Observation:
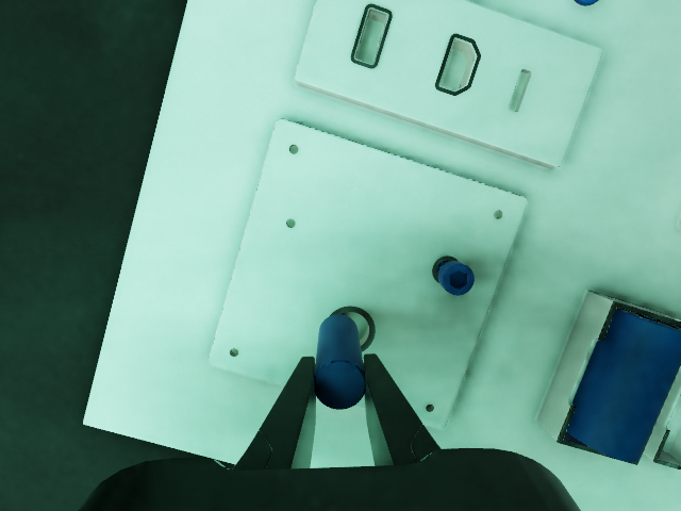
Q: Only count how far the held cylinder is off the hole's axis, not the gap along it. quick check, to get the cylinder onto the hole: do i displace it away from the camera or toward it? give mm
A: away from the camera, 4 mm

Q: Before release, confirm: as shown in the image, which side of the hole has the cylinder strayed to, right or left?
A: Left
